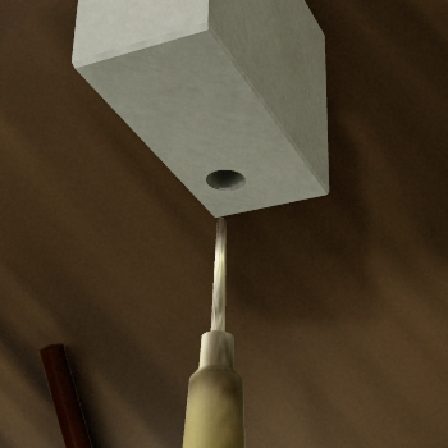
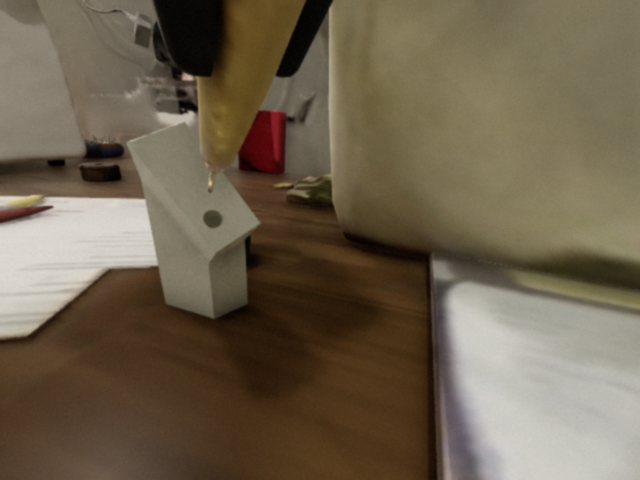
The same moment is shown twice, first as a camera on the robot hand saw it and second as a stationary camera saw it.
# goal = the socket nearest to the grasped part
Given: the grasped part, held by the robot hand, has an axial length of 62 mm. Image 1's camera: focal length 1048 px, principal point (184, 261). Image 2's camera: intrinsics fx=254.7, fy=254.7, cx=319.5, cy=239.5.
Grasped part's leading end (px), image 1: (221, 216)
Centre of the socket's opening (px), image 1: (225, 180)
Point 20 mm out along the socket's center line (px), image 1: (222, 313)
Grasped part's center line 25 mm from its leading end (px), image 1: (216, 402)
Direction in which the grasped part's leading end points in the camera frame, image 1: [0.04, -0.90, 0.43]
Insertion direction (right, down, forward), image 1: [0.04, -0.89, 0.45]
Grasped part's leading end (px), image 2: (210, 191)
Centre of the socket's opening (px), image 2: (213, 218)
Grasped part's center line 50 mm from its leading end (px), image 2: (245, 29)
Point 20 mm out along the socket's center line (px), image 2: (220, 196)
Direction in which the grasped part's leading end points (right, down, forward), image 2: [-0.45, 0.18, 0.88]
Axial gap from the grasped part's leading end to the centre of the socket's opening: 8.8 mm
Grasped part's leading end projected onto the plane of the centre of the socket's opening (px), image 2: (208, 201)
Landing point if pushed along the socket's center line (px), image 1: (223, 158)
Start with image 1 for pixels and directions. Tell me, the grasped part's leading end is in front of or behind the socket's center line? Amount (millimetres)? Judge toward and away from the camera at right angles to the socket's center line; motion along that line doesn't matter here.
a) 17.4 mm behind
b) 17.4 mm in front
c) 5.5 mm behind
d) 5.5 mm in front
d
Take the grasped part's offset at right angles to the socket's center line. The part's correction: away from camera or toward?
Away from the camera.
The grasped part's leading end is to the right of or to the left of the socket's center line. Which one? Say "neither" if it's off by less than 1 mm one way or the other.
neither
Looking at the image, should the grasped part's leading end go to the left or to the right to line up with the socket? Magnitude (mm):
Right, 0.4 mm
